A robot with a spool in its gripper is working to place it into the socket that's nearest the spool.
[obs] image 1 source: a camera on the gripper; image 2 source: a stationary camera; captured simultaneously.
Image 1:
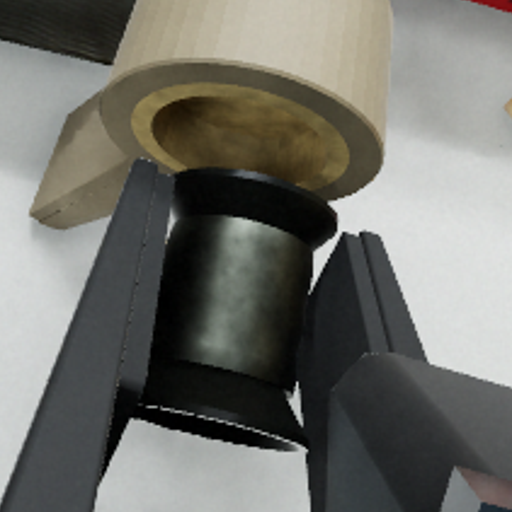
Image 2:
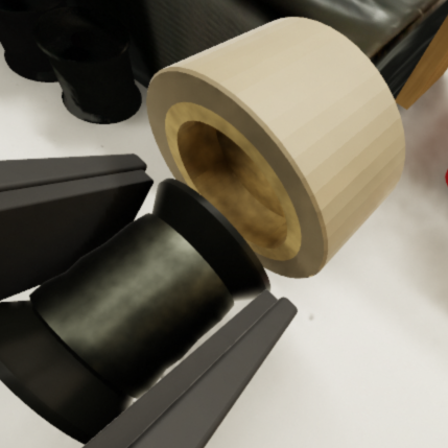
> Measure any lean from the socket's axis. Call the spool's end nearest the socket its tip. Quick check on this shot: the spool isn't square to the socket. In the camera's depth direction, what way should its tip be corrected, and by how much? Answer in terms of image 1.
Away from the camera, 3°
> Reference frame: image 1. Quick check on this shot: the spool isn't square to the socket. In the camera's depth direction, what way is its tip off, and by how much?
Toward the camera, 3°
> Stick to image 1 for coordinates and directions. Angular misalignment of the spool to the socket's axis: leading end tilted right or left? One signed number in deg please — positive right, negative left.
1
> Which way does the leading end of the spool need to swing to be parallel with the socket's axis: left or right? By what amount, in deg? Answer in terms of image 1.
Left, 1°
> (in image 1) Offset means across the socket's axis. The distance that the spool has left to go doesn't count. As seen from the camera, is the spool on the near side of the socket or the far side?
far
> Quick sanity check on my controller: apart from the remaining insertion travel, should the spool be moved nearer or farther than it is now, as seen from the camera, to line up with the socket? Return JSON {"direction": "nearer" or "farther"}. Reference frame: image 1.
{"direction": "nearer"}
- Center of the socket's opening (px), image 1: x=238, y=144
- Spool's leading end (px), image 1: x=250, y=207
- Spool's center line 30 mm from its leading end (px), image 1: x=209, y=398
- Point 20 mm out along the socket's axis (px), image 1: x=214, y=256
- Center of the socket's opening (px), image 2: x=230, y=190
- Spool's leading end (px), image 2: x=215, y=241
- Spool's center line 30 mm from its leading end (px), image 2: x=73, y=359
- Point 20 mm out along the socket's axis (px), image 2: x=146, y=252
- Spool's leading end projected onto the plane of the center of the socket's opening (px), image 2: x=246, y=216
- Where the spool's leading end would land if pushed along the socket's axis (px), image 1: x=258, y=162
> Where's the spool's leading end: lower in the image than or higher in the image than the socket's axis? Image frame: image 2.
Lower
